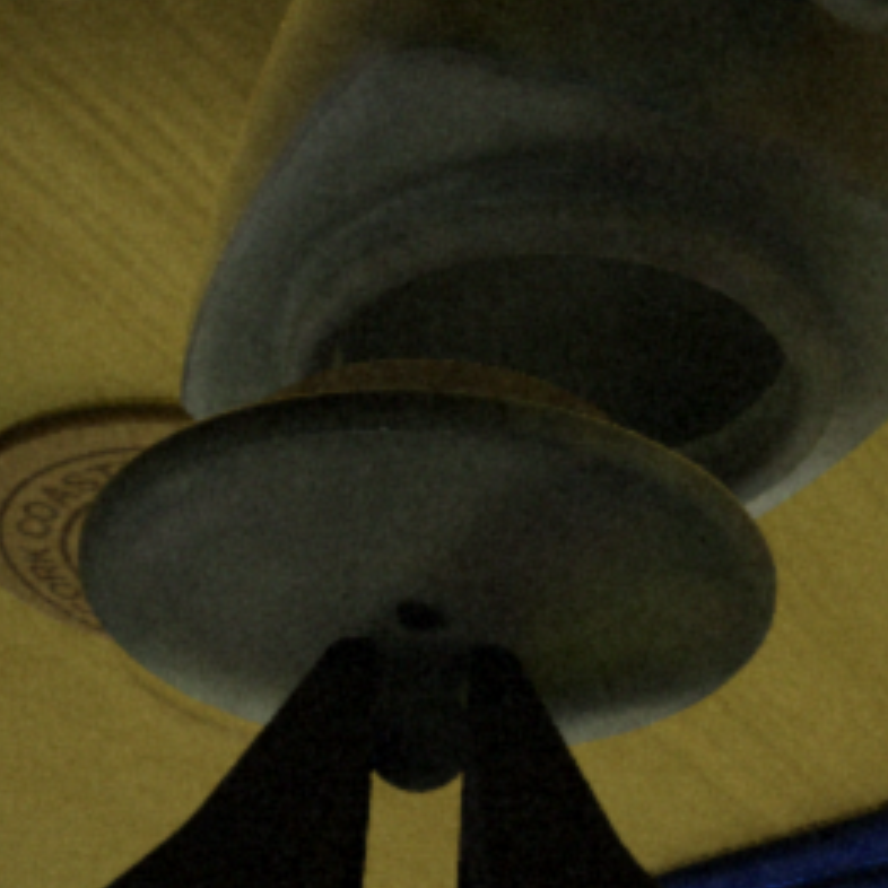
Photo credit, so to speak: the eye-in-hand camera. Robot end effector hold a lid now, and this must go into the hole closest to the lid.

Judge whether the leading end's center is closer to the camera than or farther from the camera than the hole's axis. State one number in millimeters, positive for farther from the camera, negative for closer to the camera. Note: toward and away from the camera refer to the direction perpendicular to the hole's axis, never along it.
1

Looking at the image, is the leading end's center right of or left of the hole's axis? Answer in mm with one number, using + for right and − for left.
-10

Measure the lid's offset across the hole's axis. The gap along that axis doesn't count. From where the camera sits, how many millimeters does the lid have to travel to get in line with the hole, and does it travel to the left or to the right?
10 mm, to the right

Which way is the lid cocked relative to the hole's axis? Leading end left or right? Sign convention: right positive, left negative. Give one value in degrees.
-1
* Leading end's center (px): (436, 487)
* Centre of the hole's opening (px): (560, 411)
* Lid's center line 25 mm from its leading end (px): (416, 765)
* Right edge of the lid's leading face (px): (651, 497)
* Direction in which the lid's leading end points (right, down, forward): [0.04, -0.83, 0.56]
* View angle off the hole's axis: 55°
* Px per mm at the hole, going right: 11.5
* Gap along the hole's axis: 8 mm
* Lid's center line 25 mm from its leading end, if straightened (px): (410, 767)
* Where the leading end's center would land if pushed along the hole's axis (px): (443, 409)
